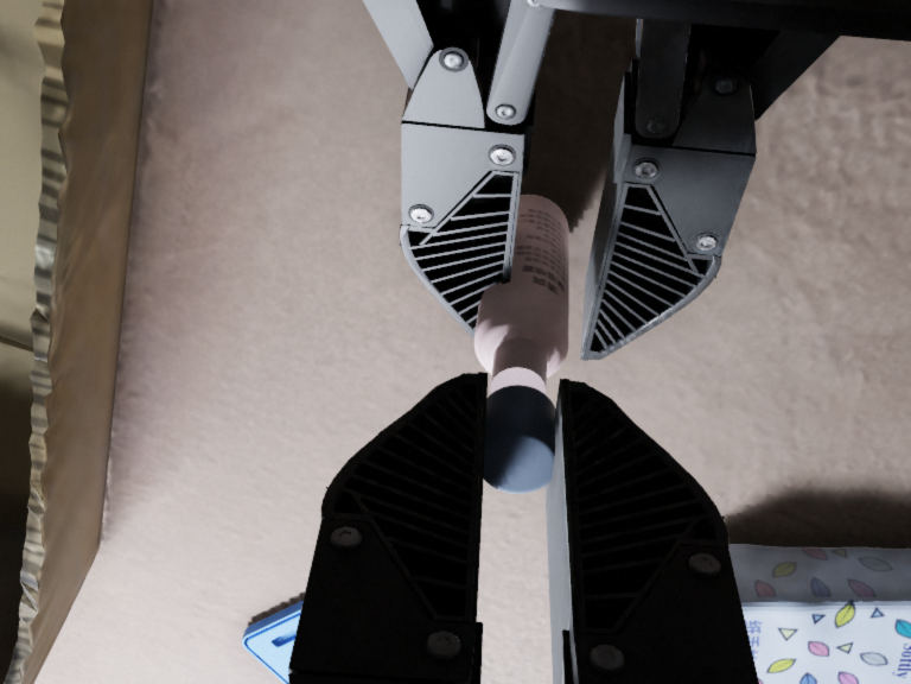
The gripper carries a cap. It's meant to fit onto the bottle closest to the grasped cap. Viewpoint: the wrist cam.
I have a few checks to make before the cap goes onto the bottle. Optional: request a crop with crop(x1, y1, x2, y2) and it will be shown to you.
crop(430, 300, 630, 500)
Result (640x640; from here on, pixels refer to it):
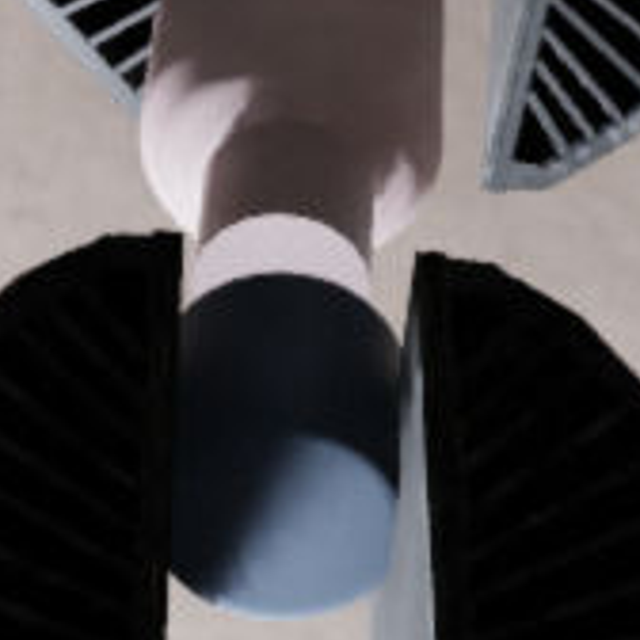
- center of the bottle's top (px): [280, 288]
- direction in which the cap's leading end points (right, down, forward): [0.05, -0.54, 0.84]
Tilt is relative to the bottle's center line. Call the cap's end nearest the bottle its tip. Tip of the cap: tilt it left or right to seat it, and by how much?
Right by 2°
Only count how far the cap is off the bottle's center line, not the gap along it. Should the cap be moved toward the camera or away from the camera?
away from the camera
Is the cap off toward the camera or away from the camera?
toward the camera
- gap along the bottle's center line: 13.5 mm
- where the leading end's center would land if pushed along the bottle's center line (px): [288, 239]
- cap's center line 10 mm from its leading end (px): [279, 470]
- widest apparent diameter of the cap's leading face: 251 px
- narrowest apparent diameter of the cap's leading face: 201 px
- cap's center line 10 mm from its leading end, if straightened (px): [273, 472]
